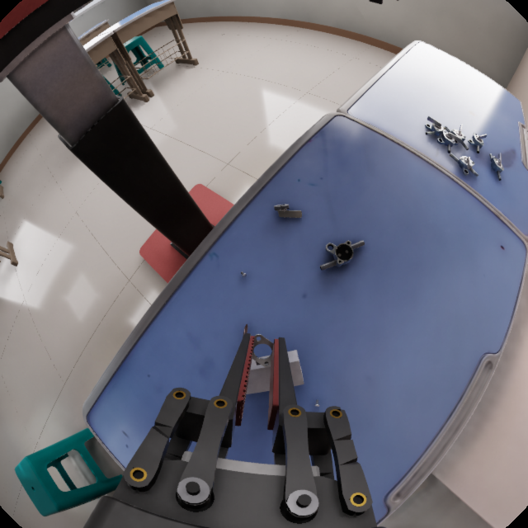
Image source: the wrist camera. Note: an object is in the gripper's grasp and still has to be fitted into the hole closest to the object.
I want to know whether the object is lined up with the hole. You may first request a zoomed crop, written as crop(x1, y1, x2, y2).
crop(210, 320, 310, 420)
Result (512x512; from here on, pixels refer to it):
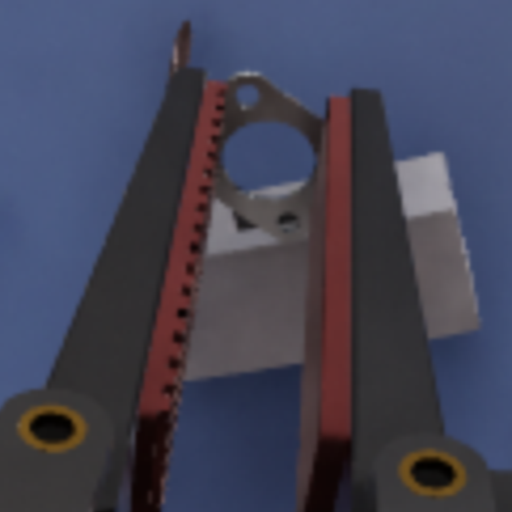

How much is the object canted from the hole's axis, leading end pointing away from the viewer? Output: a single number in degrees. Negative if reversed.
-1

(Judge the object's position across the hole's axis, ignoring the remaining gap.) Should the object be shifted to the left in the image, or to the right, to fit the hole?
It should be shifted to the right.

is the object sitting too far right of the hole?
no

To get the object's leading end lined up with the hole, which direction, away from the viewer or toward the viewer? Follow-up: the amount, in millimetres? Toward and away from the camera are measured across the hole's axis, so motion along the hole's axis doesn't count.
Away, 10.4 mm

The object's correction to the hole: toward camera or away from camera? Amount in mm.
Away from camera, 10.4 mm.

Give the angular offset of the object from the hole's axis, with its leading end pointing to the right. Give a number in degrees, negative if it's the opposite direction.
1

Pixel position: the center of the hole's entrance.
[308, 208]

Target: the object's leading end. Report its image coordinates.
[294, 239]

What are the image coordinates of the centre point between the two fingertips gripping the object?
[269, 157]

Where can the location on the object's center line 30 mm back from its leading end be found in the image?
[241, 74]

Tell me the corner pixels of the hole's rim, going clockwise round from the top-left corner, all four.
[231, 212], [387, 182], [389, 203], [229, 233]

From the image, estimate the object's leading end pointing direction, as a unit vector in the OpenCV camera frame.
[0.26, 0.95, 0.18]

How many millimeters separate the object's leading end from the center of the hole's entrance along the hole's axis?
1.9 mm

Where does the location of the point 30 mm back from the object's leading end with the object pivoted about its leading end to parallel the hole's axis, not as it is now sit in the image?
[246, 74]

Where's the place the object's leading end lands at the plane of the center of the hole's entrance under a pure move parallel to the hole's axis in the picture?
[297, 249]
